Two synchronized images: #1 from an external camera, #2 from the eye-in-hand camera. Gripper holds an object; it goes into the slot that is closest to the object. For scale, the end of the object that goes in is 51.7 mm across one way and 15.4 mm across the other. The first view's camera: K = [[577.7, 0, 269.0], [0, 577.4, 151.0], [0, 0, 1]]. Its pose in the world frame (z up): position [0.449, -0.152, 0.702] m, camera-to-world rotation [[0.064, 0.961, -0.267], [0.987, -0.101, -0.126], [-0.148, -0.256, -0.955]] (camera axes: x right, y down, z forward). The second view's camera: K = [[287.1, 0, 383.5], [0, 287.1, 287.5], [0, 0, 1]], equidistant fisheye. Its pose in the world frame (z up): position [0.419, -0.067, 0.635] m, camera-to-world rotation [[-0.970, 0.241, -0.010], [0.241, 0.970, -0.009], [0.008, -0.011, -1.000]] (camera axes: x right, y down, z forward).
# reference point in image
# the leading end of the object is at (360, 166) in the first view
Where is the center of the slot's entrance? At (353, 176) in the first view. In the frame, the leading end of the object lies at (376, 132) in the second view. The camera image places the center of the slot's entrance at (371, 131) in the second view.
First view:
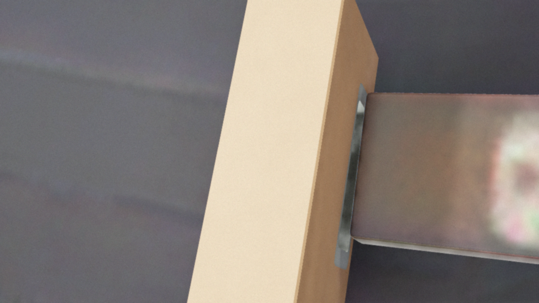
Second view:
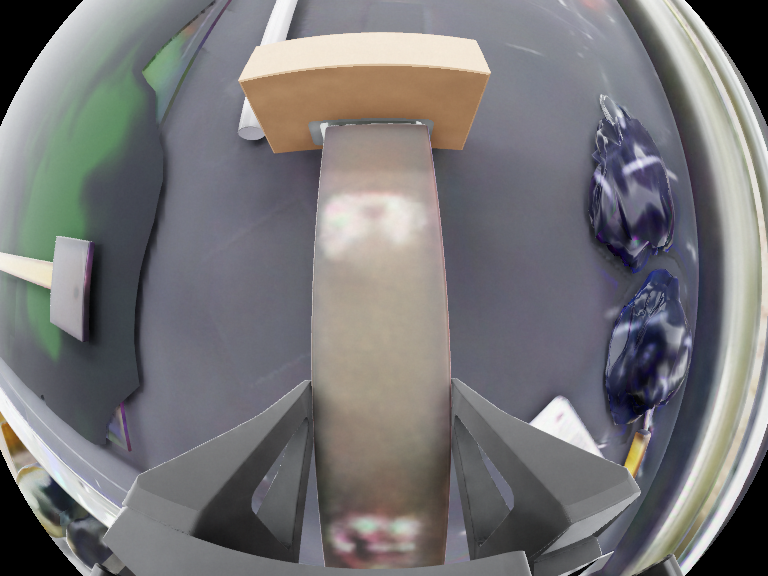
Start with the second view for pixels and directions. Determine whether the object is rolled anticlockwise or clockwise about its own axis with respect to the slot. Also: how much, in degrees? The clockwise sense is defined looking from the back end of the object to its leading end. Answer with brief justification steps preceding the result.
Across its leading end, its midline runs from (327, 134) to (425, 133)
Matched to the slot, that would run from (327, 134) to (425, 132)
So it's rolled about 0°
So: 0°
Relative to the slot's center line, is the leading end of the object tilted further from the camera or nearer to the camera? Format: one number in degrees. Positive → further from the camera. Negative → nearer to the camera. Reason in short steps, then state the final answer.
If it were straight, the object would be seen about 47° from end-on
It's seen about 46° from end-on
Its back end leans 47 - 46 = 1° nearer to the camera, so its leading end points further from the camera
So: +1
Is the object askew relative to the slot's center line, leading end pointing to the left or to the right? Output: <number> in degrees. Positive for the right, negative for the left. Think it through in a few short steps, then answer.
Leading end at (376, 132)
50 mm back along its center line: (377, 214)
If it were straight, that would be at (376, 215)
The difference has a component of 1.4 px to the right
At about 2.3 px/mm, that's 1.4 / 2.3 = 0.6 mm
Its back end leans asin(0.6 / 50) = 1° that way, so its leading end points to the left
So: -1
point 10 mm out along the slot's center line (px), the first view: (381, 178)
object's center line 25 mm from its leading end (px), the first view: (434, 172)
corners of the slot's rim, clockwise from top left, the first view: (359, 98), (367, 114), (348, 252), (337, 247)
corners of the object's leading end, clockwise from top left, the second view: (325, 124), (427, 123), (424, 142), (329, 143)
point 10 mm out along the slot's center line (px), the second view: (370, 144)
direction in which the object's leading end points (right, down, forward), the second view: [-0.02, -0.97, 0.23]
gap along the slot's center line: 2.6 mm
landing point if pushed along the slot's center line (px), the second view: (376, 128)
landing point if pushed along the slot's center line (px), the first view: (353, 166)
